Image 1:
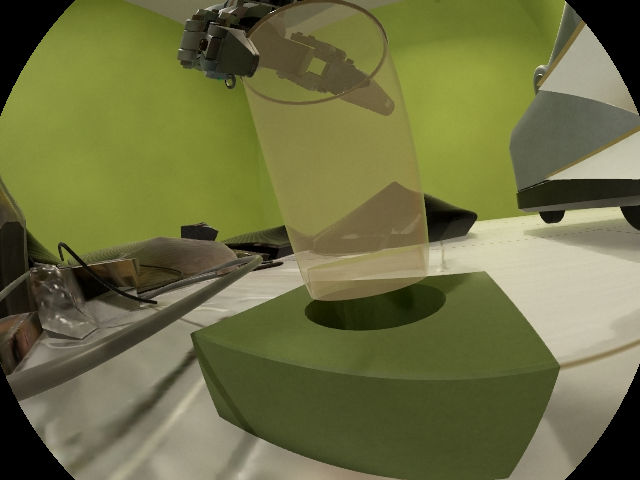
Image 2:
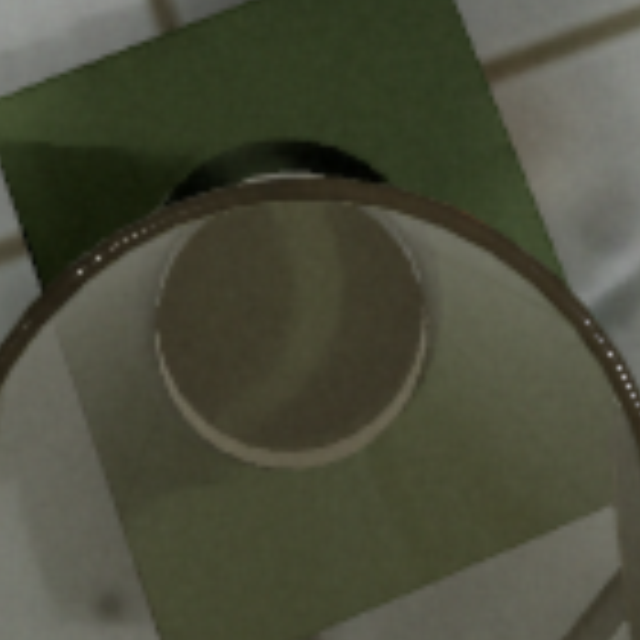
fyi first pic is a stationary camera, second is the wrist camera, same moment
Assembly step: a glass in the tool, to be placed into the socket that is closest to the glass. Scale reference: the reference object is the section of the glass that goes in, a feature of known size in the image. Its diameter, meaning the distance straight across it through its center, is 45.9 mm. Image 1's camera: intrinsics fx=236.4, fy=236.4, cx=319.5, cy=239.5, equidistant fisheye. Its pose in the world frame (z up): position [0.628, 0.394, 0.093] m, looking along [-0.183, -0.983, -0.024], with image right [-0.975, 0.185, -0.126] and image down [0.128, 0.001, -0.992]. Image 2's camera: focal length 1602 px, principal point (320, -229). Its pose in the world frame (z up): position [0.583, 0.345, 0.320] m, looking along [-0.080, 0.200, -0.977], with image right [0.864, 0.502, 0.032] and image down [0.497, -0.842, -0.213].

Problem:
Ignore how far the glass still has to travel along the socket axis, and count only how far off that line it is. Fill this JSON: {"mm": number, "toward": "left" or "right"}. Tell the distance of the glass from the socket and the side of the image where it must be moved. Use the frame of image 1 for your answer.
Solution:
{"mm": 1.3, "toward": "right"}
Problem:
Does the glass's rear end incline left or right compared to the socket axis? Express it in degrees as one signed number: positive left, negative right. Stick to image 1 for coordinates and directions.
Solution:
5.1
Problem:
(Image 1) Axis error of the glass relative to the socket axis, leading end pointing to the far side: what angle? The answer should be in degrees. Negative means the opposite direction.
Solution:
-3.9
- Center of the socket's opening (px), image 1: (374, 300)
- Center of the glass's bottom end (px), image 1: (369, 283)
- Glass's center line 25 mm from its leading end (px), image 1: (354, 209)
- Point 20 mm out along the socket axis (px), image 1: (368, 241)
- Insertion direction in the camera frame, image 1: [0.13, 0.99, 0.02]
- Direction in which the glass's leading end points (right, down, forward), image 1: [0.20, 0.98, -0.06]
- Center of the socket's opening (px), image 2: (284, 301)
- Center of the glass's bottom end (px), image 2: (290, 313)
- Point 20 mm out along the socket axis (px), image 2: (285, 317)
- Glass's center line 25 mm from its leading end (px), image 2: (293, 358)
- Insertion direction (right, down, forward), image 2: [-0.03, 0.21, 0.98]
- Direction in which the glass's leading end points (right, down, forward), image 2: [-0.03, 0.10, 0.99]
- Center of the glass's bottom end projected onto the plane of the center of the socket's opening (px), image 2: (289, 308)
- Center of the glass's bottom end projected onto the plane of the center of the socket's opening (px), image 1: (370, 301)
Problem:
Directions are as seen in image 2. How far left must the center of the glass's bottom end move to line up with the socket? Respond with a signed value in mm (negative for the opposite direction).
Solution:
0.8
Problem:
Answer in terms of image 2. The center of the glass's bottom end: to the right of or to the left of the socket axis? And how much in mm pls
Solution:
Right, 0.8 mm
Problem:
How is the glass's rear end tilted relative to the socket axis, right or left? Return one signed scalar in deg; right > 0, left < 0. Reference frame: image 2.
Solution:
0.1
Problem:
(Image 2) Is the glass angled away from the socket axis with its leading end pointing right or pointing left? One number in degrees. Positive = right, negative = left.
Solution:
-0.1
